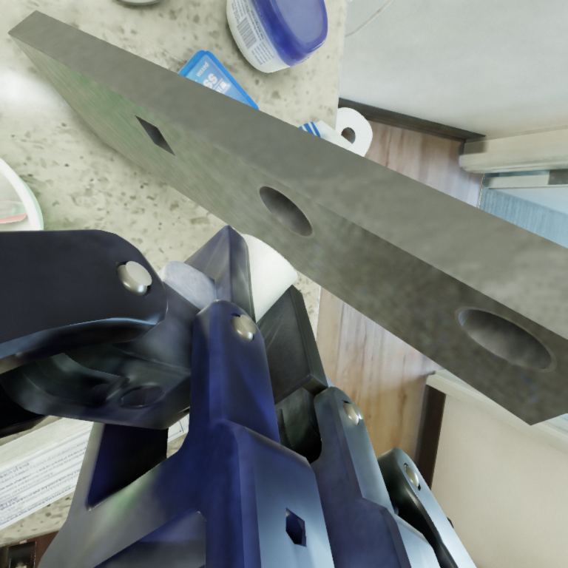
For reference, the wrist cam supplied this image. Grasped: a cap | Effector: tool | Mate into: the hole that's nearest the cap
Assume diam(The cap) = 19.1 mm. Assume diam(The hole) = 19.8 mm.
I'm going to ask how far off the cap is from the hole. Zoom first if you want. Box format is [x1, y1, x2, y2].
[190, 130, 400, 340]
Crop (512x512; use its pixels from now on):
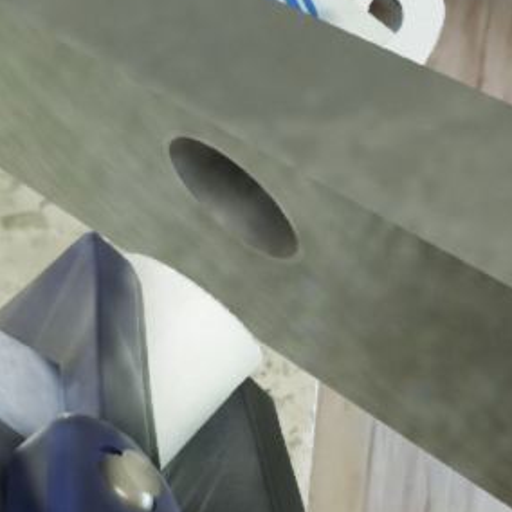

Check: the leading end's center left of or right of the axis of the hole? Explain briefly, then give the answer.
Leading end at (194, 306), hole at (232, 200)
Gap along the axis ≈ 14.1 mm
Pushed straight in, it lands at (275, 215)
Its miss has a component of 42.0 px right
Scale that way ≈ 8.66 px/mm
Offset = 42.0 / 8.66 = 4.8 mm
=> right

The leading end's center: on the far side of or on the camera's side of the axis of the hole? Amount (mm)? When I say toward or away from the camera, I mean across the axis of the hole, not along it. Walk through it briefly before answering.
Leading end at (194, 306), hole at (232, 200)
Gap along the axis ≈ 14.1 mm
Pushed straight in, it lands at (275, 215)
Its miss has a component of 18.1 px towards the camera
Scale that way ≈ 2.97 px/mm
Offset = 18.1 / 2.97 = 6.1 mm
=> camera's side, 6.1 mm

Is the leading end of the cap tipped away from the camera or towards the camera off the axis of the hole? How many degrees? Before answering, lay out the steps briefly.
If it were straight, the cap would be seen about 77° from end-on
It's seen about 78° from end-on
Its tail end leans 78 - 77 = 1° away from the camera, so its leading end points towards the camera
=> towards, 1°

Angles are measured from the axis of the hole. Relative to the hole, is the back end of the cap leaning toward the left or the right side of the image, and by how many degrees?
Toward the right side, 4 degrees
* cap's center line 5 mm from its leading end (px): (167, 341)
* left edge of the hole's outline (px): (170, 142)
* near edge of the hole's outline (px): (251, 176)
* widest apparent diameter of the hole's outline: 168 px
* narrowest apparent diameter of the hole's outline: 56 px
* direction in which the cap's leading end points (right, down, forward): [0.59, -0.79, 0.18]
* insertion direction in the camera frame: [0.64, -0.74, 0.20]
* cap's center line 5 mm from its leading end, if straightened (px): (164, 339)
